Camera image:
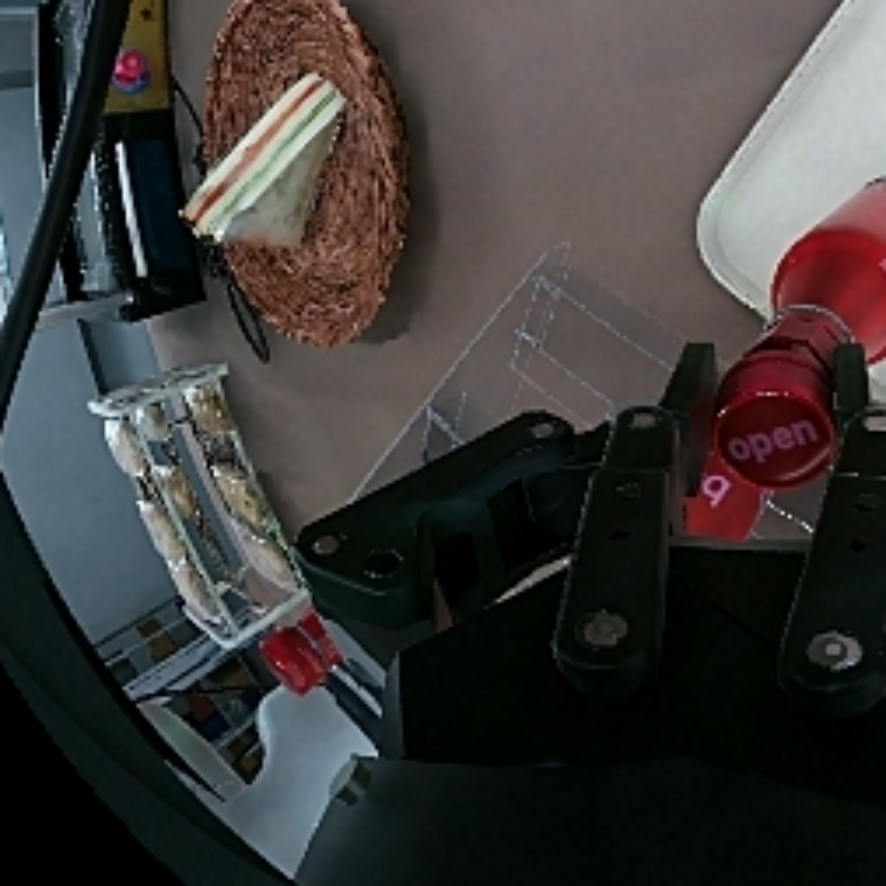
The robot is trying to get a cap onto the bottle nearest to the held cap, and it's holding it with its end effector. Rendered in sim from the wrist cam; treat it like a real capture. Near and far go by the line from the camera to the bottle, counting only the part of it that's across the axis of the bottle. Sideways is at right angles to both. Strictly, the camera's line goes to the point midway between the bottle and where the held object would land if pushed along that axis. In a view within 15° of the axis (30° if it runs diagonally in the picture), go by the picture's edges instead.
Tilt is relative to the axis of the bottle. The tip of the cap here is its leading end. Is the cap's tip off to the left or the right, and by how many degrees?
The left, 14°

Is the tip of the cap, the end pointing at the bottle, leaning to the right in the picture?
No

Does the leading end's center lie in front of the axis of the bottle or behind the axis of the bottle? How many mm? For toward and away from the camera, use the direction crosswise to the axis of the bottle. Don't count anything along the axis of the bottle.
Behind, 5 mm

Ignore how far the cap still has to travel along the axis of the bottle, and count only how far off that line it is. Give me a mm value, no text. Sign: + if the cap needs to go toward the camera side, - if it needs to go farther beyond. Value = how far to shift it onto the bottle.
5
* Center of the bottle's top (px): [786, 379]
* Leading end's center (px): [777, 404]
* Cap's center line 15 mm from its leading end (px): [774, 437]
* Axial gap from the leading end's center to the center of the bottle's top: 4 mm
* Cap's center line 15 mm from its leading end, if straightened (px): [756, 434]
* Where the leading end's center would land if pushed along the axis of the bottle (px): [782, 396]
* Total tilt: 15°
